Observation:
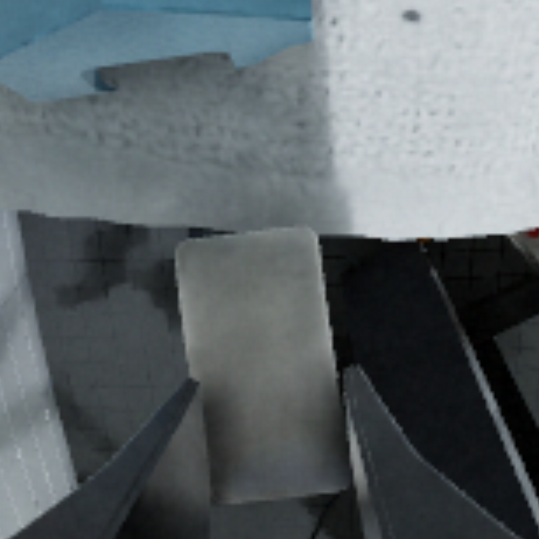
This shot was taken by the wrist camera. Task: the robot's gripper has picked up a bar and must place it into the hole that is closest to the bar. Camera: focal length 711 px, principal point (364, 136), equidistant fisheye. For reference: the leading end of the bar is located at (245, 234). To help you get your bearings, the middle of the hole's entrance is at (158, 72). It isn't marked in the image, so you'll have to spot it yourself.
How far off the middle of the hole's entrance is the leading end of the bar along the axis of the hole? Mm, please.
30.4 mm

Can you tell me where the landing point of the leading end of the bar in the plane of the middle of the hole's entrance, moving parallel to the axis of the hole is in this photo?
(229, 72)

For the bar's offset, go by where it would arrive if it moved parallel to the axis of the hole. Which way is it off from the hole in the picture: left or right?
Right

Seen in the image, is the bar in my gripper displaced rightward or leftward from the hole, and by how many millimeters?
Rightward, 13.2 mm

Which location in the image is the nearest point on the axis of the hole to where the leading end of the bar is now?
(172, 240)

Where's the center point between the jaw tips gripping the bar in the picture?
(270, 385)

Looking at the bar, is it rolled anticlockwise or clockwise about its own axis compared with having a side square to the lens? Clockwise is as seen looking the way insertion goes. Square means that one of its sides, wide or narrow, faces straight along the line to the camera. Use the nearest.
anticlockwise

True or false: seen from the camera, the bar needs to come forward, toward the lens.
True

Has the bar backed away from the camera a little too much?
Yes

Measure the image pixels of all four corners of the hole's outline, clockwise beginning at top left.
(72, 71), (227, 49), (239, 74), (100, 92)

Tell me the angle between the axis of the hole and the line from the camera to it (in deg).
73°

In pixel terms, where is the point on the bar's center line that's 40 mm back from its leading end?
(277, 452)

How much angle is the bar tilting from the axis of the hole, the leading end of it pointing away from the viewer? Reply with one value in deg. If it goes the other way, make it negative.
3

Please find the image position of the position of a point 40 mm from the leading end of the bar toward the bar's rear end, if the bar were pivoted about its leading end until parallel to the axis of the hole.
(274, 450)
